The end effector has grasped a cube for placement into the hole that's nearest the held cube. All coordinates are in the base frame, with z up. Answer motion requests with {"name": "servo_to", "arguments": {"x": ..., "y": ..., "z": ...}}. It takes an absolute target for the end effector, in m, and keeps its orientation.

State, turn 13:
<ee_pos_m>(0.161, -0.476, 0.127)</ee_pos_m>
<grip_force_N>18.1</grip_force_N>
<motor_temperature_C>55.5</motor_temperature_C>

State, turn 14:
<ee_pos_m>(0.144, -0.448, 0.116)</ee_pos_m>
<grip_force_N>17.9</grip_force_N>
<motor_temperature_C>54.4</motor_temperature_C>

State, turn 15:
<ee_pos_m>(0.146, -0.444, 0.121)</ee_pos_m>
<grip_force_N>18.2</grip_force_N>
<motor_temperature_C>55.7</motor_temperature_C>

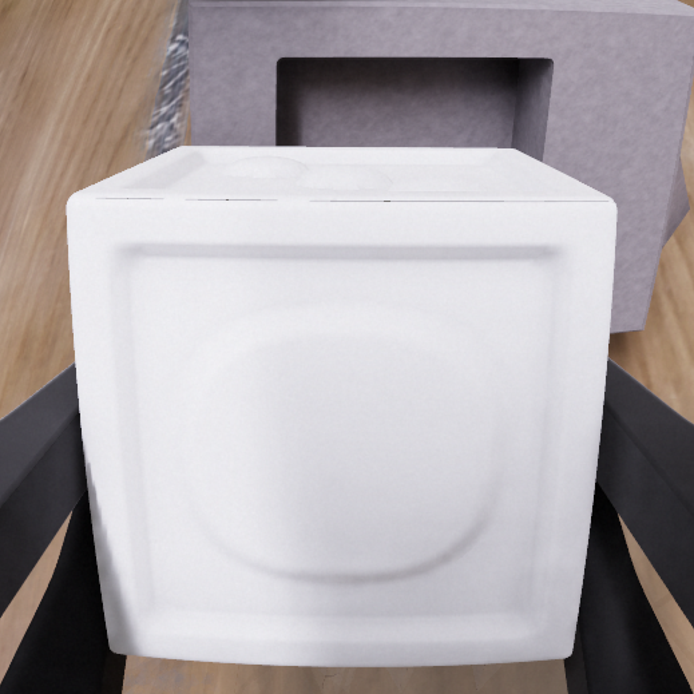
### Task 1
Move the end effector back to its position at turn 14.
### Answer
{"name": "servo_to", "arguments": {"x": 0.144, "y": -0.448, "z": 0.116}}

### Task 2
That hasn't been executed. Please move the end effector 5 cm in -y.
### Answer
{"name": "servo_to", "arguments": {"x": 0.146, "y": -0.494, "z": 0.121}}

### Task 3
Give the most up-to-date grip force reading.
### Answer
18.2 N
